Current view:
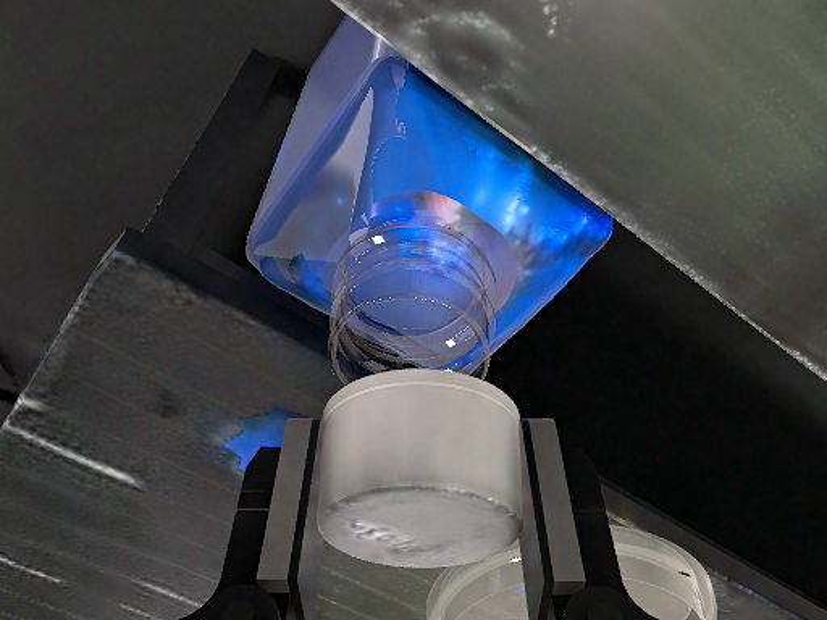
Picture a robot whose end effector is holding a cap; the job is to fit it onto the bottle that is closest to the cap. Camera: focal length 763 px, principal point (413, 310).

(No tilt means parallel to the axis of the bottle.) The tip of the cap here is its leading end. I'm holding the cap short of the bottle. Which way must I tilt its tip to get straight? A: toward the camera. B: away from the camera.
B
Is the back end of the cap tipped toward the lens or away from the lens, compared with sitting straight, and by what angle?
Away from the lens, 14°
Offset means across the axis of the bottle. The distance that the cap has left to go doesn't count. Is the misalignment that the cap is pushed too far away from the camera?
Yes
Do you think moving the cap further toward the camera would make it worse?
No
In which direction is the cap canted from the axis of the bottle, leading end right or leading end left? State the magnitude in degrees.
left, 1°
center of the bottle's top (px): (408, 359)
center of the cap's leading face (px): (420, 423)
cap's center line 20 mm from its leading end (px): (419, 514)
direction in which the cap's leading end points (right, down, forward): [0.02, -0.78, 0.63]
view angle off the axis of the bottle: 41°
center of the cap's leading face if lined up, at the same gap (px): (407, 388)
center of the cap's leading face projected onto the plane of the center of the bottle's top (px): (421, 394)
